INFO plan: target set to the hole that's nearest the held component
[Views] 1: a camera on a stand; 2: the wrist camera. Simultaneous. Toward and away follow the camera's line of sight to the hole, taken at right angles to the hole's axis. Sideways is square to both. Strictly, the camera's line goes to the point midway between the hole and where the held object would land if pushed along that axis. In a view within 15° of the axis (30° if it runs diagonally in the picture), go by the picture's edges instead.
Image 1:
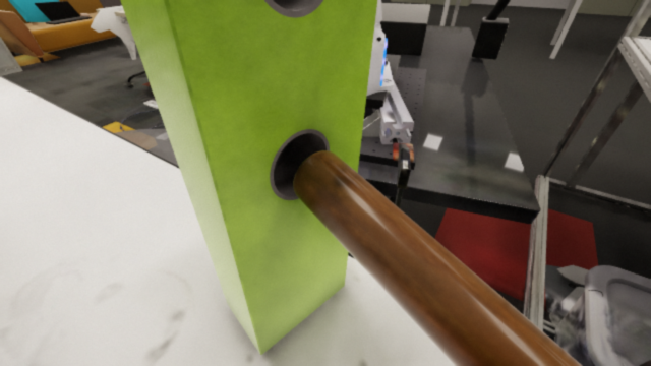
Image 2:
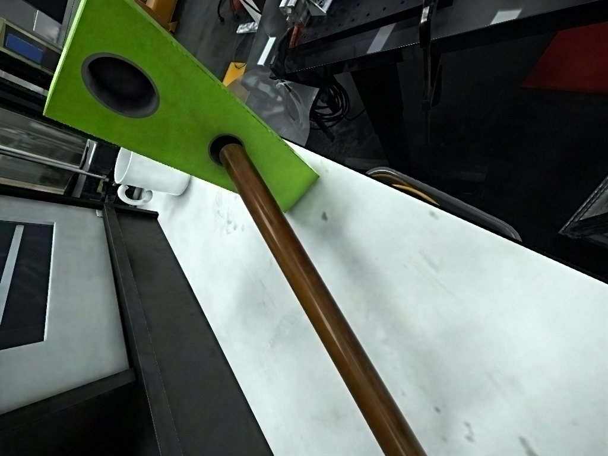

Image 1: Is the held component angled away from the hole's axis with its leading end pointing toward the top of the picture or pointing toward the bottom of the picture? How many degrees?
8° up
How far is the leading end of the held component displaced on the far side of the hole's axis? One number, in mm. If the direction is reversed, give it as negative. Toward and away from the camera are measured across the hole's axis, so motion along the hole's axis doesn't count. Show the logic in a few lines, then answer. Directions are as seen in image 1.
Image 1: leading end at (312, 171), hole at (302, 166)
Image 2: leading end at (231, 153), hole at (227, 151)
Let g be the gap along the axis, d the offset away from image 1's camera, and s the offset downward in image 1
s ≈ -0.5 mm
In image 1 it looks 3.4 mm out along the axis: 0.75 g + 0.66 d = 3.4
In image 2 it looks 1.5 mm across the axis (right is positive): 0.93 d - 0.37 s = 1.5
Solving: g = 3.3 mm, d = 1.4 mm
So: 1.4
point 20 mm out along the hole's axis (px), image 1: (351, 200)
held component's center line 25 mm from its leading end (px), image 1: (371, 229)
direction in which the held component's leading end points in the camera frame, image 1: [-0.60, -0.58, 0.56]
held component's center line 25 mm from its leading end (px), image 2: (248, 181)
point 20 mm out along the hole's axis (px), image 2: (239, 169)
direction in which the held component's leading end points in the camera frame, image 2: [-0.51, -0.79, 0.35]
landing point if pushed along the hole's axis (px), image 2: (230, 150)
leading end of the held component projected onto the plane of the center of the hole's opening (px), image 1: (305, 166)
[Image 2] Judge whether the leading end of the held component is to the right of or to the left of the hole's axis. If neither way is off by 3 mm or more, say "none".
none
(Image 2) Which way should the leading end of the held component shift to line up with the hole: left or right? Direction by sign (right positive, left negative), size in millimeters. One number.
-1.5
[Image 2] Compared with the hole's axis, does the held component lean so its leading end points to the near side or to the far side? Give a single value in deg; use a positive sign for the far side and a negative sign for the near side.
-8
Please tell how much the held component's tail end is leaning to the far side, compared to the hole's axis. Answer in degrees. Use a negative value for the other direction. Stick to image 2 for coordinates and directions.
8
